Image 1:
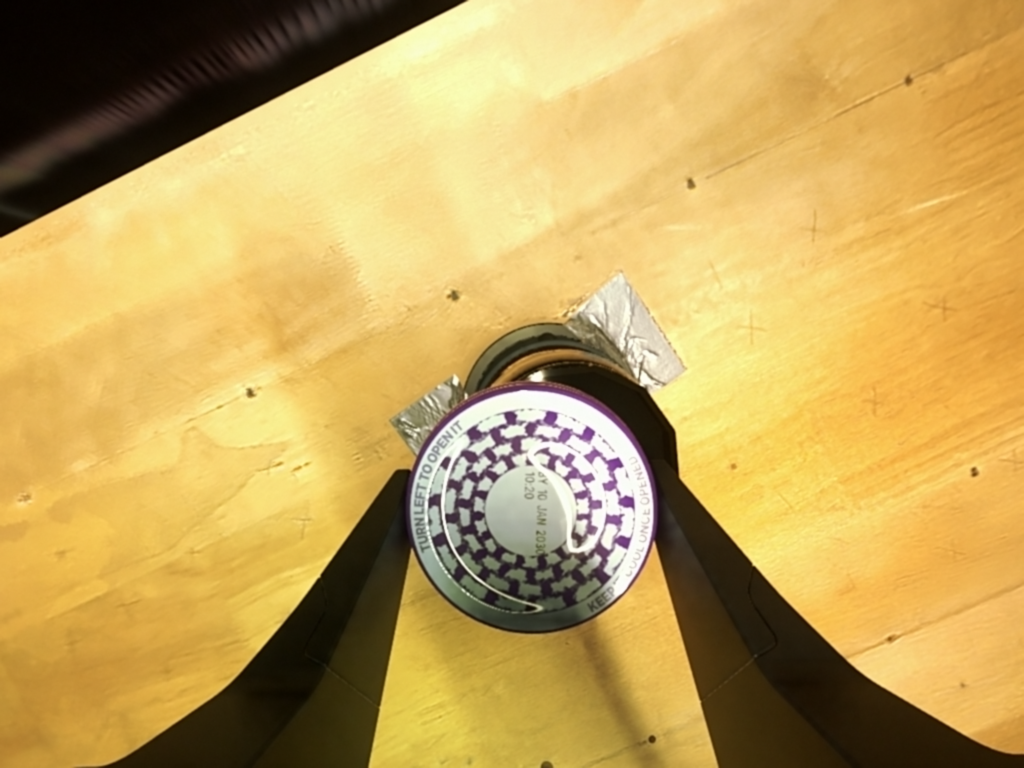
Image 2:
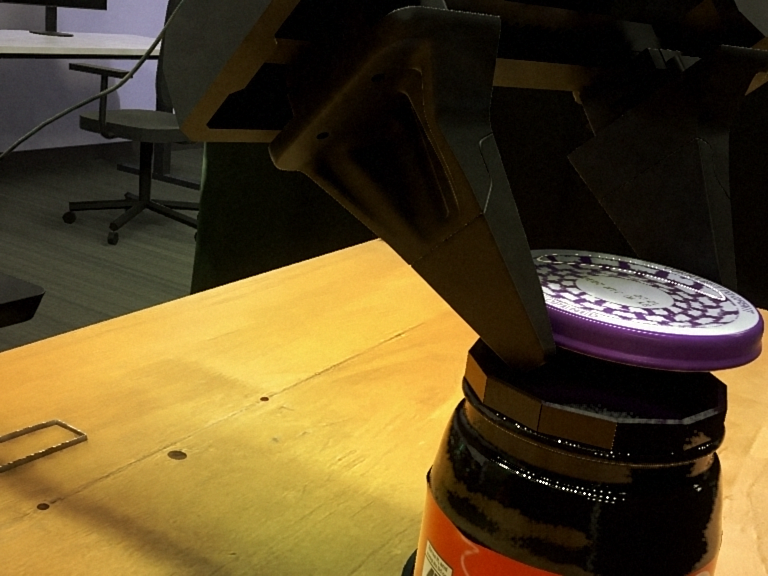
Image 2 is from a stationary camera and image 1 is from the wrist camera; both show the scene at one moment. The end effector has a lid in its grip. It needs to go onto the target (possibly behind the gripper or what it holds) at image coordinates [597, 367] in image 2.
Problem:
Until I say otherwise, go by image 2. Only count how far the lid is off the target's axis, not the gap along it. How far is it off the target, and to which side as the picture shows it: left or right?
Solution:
2.7 mm to the right

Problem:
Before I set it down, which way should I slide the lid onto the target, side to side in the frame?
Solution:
Left

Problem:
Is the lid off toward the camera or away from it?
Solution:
away
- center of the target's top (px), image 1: (577, 467)
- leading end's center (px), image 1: (530, 502)
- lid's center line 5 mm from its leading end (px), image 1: (530, 508)
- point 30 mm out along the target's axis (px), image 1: (596, 500)
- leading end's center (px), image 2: (618, 317)
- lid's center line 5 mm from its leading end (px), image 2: (622, 298)
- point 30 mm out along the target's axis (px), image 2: (620, 244)
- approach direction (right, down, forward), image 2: [-0.11, 0.95, 0.29]
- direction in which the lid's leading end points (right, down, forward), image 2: [-0.13, 0.94, 0.30]
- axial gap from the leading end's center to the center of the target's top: 8.4 mm
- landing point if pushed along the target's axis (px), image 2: (612, 348)
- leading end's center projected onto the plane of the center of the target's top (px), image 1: (529, 493)

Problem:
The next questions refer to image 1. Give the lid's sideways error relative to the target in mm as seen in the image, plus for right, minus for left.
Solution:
-15.8 mm

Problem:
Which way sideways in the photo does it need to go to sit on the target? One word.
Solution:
right
